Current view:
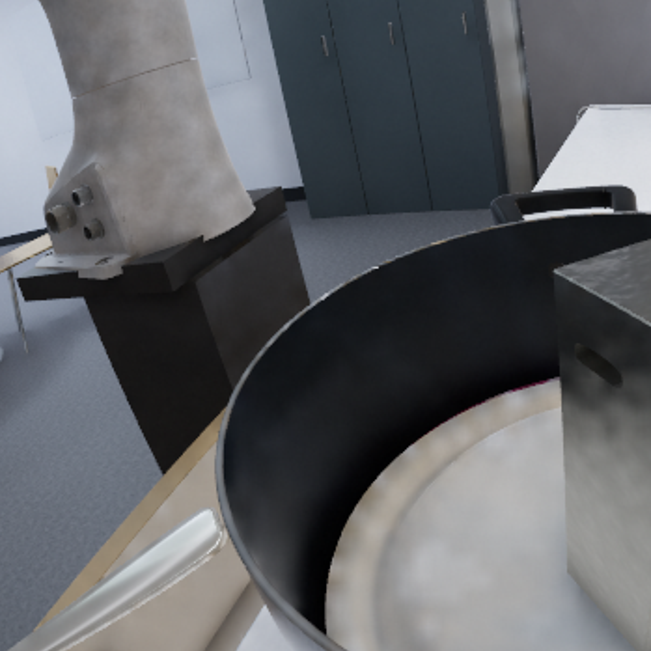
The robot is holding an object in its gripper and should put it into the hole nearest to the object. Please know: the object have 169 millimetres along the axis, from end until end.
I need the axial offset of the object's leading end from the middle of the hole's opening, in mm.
87.7
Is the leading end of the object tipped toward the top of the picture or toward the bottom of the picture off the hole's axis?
Up
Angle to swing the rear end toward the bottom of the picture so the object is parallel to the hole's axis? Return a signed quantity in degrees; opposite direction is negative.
-12
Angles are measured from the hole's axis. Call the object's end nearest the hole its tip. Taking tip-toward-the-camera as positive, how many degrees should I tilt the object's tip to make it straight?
-2 degrees
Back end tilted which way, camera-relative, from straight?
Away from the camera.
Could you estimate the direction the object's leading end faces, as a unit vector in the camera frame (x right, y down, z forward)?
[0.80, -0.55, 0.25]
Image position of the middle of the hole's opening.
(597, 364)
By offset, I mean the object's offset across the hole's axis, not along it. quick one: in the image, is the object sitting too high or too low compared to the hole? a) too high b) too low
b
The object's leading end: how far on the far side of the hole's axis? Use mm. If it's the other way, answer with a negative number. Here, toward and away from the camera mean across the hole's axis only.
+3.6
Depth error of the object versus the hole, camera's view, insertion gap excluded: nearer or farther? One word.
farther
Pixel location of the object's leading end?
(220, 521)
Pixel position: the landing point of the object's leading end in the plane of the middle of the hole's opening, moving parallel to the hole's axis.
(592, 371)
